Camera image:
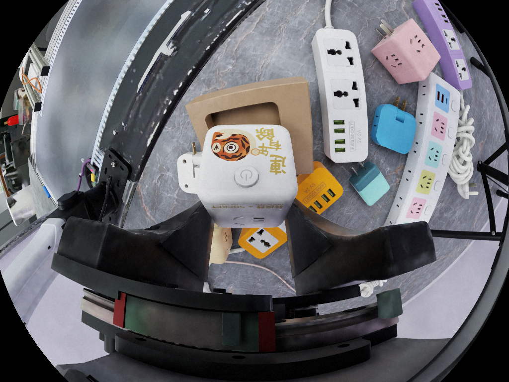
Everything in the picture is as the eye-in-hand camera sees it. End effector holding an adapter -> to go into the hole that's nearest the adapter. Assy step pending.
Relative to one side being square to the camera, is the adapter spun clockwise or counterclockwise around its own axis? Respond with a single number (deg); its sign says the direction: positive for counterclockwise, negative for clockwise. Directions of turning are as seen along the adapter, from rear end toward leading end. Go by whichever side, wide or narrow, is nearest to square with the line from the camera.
2

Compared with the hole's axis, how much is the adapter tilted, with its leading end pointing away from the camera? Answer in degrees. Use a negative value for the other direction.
-18

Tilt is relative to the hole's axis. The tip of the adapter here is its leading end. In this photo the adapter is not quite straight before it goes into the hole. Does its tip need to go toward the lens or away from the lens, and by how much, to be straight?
Away from the lens, 18°

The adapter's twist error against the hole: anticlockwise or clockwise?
The twist error is clockwise.

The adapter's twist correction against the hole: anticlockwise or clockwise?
The twist correction is anticlockwise.

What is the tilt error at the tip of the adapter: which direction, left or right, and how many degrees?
Left, 9°

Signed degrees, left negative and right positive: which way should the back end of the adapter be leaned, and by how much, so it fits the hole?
-9°

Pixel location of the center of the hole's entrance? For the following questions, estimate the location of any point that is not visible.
x=247, y=140

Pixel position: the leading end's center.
x=248, y=148

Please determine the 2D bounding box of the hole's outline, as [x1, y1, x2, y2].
[203, 100, 286, 172]

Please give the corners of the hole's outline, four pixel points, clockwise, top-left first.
x=203, y=115, x=277, y=100, x=286, y=165, x=224, y=172

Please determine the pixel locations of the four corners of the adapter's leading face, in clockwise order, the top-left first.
x=212, y=124, x=282, y=123, x=275, y=167, x=223, y=167

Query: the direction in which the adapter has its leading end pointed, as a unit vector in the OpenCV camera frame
[-0.01, -0.89, 0.45]

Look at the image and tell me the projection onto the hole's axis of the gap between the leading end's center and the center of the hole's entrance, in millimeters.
15

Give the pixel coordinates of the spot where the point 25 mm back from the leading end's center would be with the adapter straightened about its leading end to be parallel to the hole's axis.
x=244, y=166

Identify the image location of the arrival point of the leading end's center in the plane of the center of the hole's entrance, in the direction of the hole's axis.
x=250, y=139
